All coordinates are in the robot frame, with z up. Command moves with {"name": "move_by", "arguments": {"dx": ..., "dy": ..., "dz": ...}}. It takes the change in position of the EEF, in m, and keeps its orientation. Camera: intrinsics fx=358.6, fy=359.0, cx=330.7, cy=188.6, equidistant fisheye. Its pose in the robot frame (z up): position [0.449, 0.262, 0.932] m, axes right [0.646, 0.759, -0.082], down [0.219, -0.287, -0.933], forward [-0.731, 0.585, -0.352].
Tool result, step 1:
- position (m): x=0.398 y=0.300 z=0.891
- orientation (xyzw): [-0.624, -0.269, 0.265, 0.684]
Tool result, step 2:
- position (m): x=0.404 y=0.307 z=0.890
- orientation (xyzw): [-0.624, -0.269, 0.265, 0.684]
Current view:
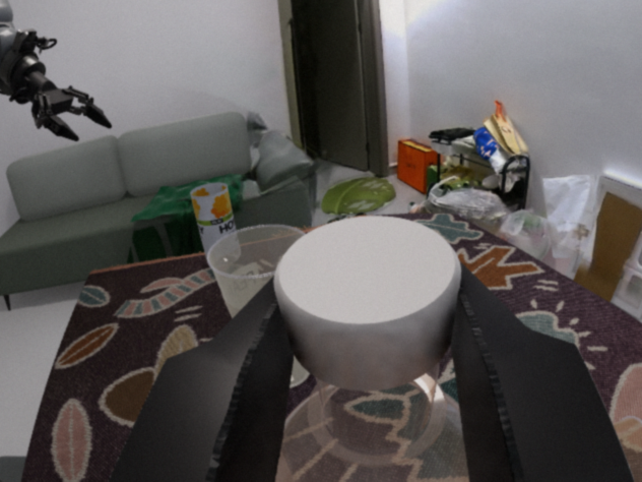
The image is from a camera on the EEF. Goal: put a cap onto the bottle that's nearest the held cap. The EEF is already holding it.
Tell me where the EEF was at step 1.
x=0.398 y=0.300 z=0.891
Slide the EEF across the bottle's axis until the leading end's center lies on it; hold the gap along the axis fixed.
{"name": "move_by", "arguments": {"dx": -0.002, "dy": 0.004, "dz": 0.000}}
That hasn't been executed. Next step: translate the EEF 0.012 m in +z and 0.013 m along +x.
{"name": "move_by", "arguments": {"dx": 0.013, "dy": 0.000, "dz": 0.012}}
